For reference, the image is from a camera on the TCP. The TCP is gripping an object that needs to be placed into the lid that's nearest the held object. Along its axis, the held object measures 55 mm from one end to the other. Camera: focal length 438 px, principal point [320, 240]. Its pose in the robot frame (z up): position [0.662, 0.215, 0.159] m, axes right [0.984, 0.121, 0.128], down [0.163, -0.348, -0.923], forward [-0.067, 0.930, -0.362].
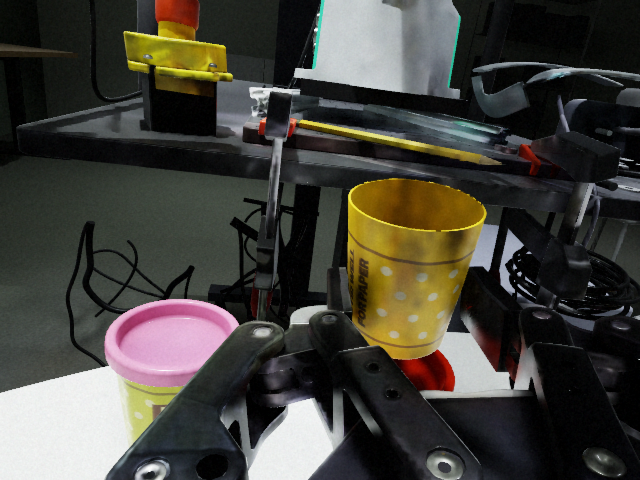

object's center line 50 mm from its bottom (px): [414, 215]
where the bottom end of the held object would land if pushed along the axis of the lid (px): [390, 350]
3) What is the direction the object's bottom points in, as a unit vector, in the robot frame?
[0.06, 0.11, -0.99]
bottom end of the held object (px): [395, 329]
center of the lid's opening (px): [389, 360]
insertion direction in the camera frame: [-0.13, 0.92, 0.36]
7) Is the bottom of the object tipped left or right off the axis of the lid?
right
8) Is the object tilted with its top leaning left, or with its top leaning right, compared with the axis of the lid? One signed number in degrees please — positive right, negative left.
-2
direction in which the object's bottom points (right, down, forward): [-0.05, 0.89, 0.46]
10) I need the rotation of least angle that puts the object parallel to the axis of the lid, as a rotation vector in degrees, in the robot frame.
[-6, 3, 0]
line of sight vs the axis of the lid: 55°
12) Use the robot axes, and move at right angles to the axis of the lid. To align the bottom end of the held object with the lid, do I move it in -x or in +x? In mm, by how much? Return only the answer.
-x, 0.4 mm
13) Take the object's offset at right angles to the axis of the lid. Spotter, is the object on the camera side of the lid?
No
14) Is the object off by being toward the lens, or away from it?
Away from the lens, 7.3 mm.
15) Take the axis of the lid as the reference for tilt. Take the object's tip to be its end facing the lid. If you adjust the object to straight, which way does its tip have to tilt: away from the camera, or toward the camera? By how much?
Toward the camera, 7 degrees
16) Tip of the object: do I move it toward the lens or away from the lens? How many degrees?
Toward the lens, 7°
